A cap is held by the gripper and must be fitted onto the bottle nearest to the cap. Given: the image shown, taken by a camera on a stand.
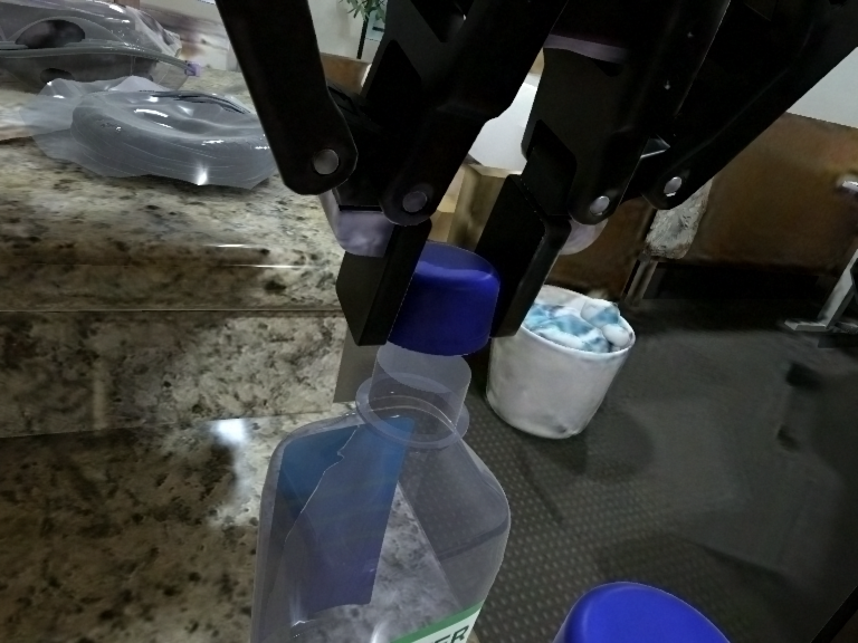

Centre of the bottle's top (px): [424, 363]
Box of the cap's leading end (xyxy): [368, 300, 487, 357]
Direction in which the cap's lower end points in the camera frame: [-0.17, 0.88, 0.43]
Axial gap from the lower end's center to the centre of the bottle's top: 11.8 mm
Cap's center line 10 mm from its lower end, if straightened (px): [437, 292]
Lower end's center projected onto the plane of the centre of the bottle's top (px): [418, 364]
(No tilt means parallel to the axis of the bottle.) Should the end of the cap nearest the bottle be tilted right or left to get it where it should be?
left
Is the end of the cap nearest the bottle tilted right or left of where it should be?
right
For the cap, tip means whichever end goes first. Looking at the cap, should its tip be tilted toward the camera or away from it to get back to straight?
away
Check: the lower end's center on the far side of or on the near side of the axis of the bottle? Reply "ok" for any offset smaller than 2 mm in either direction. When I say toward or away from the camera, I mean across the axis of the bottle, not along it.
ok
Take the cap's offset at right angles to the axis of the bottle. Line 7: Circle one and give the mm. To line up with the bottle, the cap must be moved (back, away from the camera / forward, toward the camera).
Back, away from the camera, 1.5 mm
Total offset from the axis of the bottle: 2.1 mm
